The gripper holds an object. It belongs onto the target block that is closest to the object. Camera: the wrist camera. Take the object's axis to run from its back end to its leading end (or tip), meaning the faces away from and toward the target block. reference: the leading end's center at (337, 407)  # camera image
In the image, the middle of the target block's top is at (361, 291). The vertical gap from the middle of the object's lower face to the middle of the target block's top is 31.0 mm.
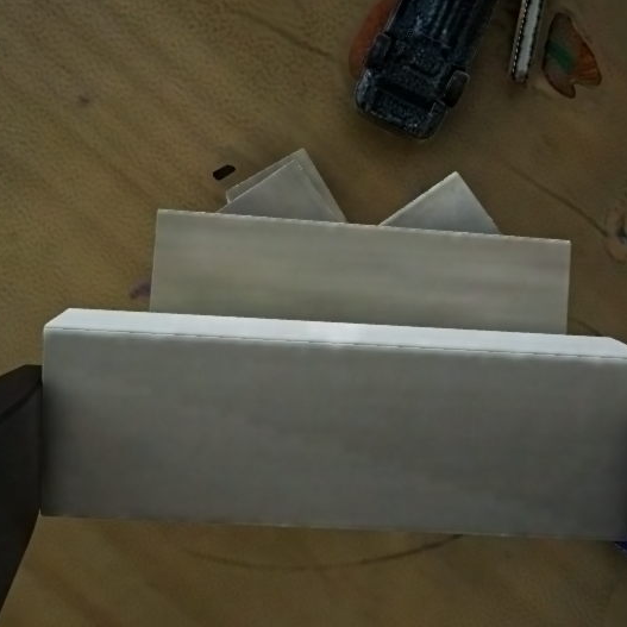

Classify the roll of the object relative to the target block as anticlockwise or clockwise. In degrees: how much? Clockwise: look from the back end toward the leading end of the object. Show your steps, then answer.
Across its leading end, its midline runs from (67, 393) to (599, 420)
Matched to the target block, that would run from (67, 389) to (598, 424)
So it's rolled about 1° anticlockwise
=> anticlockwise, 1°
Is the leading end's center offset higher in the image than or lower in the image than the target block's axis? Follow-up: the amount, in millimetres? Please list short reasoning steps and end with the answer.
Leading end at (337, 407), target block at (361, 291)
Gap along the axis ≈ 31.0 mm
Pushed straight on, it lands at (321, 398)
Its miss has a component of 106.7 px toward the bottom of the picture
Scale that way ≈ 5.61 px/mm
Offset = 106.7 / 5.61 = 19.0 mm
=> lower, 19.0 mm
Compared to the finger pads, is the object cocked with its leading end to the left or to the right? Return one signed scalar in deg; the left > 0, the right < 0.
0
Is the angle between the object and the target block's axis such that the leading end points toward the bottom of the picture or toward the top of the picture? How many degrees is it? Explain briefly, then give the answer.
Leading end at (337, 407)
10 mm back along its center line: (344, 428)
If it were straight, that would be at (344, 411)
The difference has a component of 17.1 px toward the bottom of the picture
At about 7.8 px/mm, that's 17.1 / 7.8 = 2.2 mm
Its back end leans asin(2.2 / 10) = 13° that way, so its leading end points toward the top of the picture
=> up, 13°
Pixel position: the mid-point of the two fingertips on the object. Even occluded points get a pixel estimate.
(327, 417)
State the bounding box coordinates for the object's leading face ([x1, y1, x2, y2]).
[65, 306, 609, 501]
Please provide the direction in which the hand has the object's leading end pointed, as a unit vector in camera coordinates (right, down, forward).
[-0.03, -0.16, 0.99]
